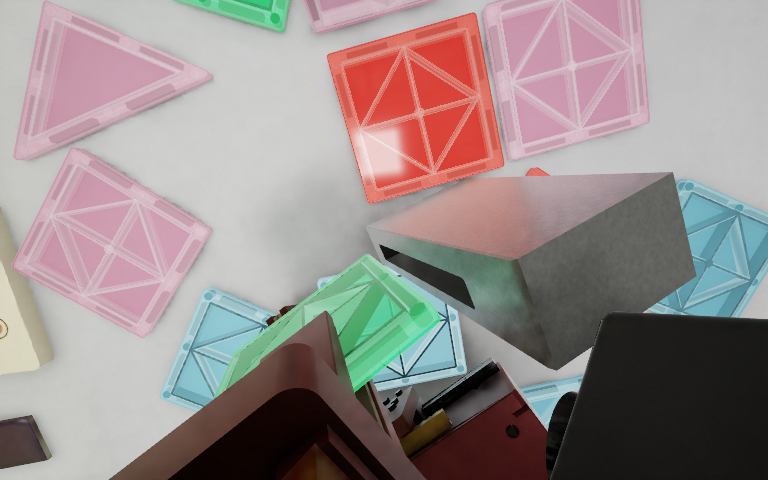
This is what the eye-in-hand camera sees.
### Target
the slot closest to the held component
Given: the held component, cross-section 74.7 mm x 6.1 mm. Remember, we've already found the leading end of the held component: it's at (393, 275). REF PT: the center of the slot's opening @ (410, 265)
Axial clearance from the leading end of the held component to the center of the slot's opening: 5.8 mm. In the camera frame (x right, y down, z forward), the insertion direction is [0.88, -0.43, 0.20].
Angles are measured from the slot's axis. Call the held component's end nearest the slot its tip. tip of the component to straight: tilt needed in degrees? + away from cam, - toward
+4.5°

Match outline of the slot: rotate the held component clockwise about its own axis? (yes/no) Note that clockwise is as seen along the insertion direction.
No

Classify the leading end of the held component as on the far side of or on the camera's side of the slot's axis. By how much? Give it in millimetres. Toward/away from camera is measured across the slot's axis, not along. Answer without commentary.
Far side, 5.9 mm

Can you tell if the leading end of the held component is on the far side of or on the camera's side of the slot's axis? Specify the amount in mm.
Far side, 5.9 mm

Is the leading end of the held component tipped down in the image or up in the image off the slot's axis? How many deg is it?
Up, 10.1°

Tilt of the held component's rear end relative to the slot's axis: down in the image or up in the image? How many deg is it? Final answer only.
Down, 10.1°
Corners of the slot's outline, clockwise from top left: (378, 243), (463, 278), (476, 310), (385, 259)
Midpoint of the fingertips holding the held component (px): (312, 357)
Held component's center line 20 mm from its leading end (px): (349, 309)
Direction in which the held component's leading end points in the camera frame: [0.79, -0.59, 0.14]
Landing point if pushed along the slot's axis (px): (407, 268)
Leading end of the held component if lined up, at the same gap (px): (396, 273)
